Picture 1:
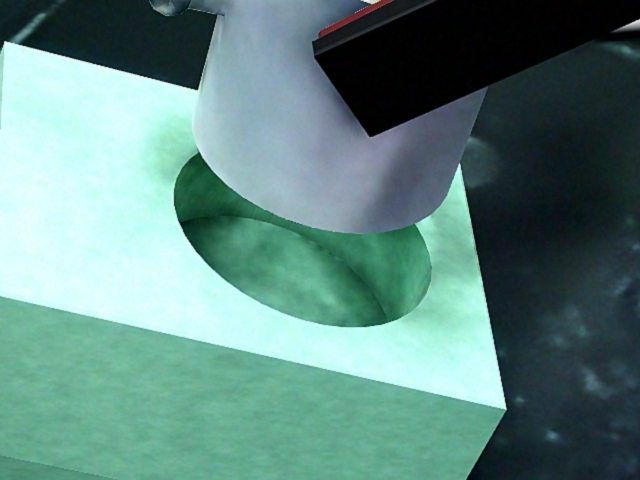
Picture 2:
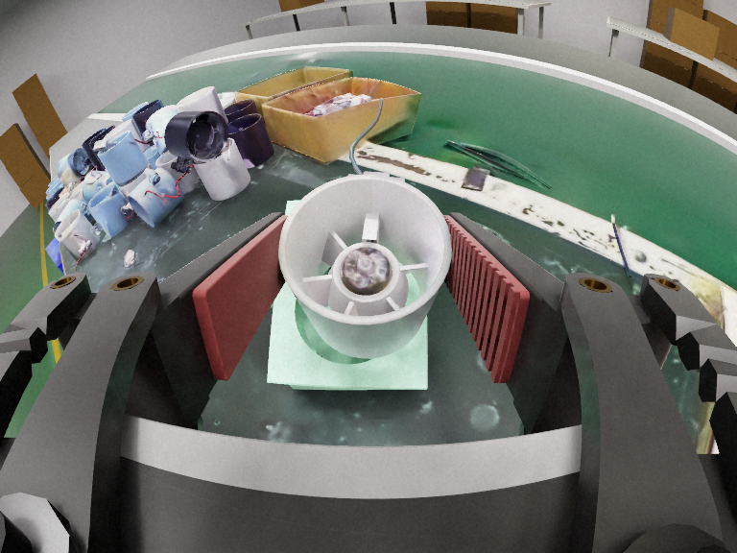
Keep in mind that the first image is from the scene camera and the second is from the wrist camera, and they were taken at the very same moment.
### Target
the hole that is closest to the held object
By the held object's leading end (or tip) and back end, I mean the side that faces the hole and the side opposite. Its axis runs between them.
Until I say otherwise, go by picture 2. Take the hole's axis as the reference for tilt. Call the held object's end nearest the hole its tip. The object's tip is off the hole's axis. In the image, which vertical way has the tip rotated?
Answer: Down
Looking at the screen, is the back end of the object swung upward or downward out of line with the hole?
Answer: upward
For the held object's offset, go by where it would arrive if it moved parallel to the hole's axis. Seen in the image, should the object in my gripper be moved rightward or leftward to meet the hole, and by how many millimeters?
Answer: Leftward, 9.9 mm
